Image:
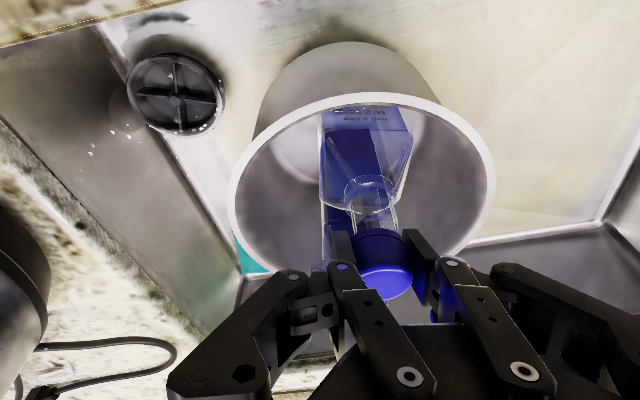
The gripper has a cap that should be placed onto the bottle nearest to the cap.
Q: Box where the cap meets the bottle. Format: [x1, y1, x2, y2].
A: [320, 170, 450, 300]
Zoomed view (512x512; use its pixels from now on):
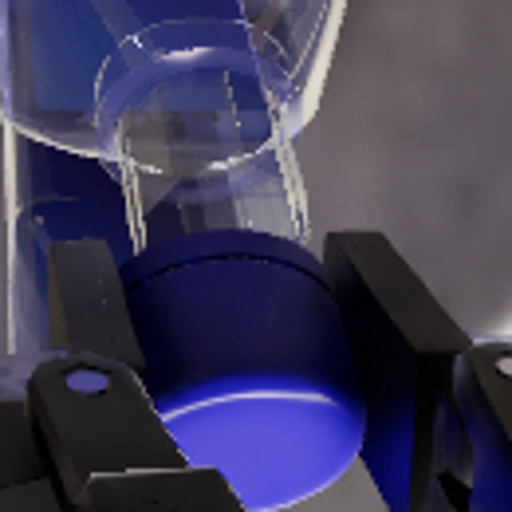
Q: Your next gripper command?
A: Move the cap 3.1 mm right. Then slide it straight on.
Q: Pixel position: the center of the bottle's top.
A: (219, 230)
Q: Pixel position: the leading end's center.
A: (212, 310)
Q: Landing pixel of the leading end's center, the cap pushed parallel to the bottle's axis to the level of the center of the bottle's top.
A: (196, 229)
